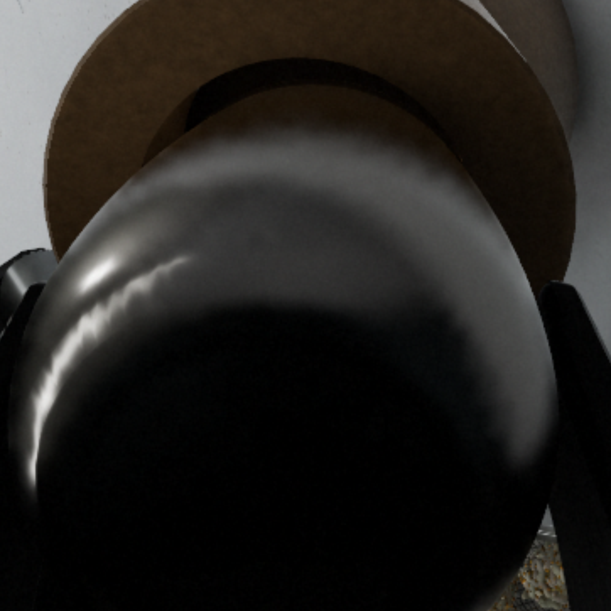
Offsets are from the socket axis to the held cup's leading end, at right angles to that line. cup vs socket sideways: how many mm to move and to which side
3.8 mm, left
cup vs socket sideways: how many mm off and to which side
3.8 mm, right
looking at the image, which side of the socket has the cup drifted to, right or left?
right
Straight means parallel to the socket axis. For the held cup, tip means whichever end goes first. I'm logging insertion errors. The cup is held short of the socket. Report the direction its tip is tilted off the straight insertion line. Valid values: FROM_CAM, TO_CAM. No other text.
FROM_CAM
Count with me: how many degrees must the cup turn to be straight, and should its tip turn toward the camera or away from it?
4.8 degrees, toward the camera.
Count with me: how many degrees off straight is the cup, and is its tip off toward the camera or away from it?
4.8 degrees, away from the camera.
